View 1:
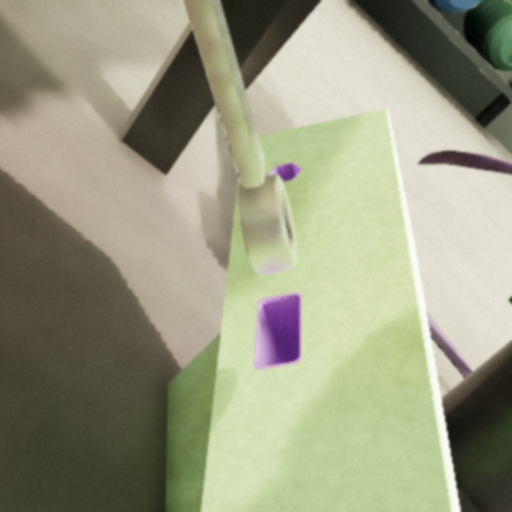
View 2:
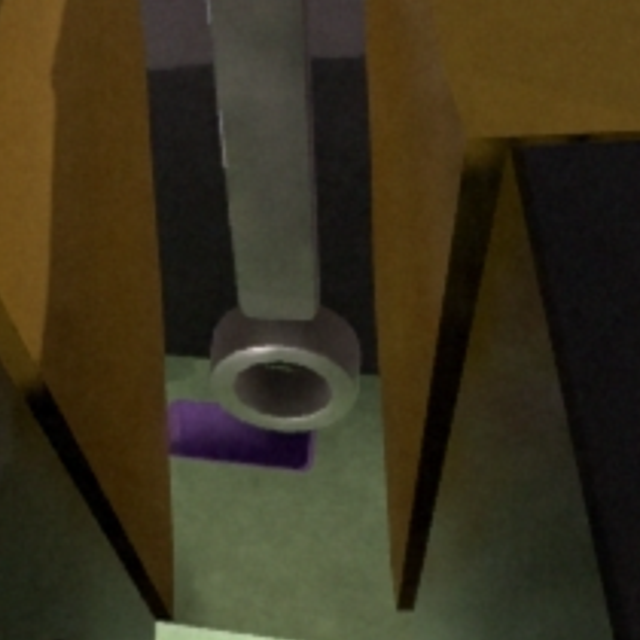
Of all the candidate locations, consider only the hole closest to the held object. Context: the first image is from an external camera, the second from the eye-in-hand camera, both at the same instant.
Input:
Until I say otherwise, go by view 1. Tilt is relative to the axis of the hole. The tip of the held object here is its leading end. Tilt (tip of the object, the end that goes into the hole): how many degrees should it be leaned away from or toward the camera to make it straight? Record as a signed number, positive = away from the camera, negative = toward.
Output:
-2°
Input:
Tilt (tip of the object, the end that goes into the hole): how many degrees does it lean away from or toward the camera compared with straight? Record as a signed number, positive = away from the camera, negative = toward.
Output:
2°
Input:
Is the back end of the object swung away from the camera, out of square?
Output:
No
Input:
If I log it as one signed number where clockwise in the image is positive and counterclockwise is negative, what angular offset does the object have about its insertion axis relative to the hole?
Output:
-2°
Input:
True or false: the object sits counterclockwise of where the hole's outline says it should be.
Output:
True.
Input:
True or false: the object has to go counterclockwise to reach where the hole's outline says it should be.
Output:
False.
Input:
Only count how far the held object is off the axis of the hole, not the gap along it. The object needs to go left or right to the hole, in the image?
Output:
Left
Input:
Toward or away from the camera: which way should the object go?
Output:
Toward the camera
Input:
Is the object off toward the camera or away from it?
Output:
away
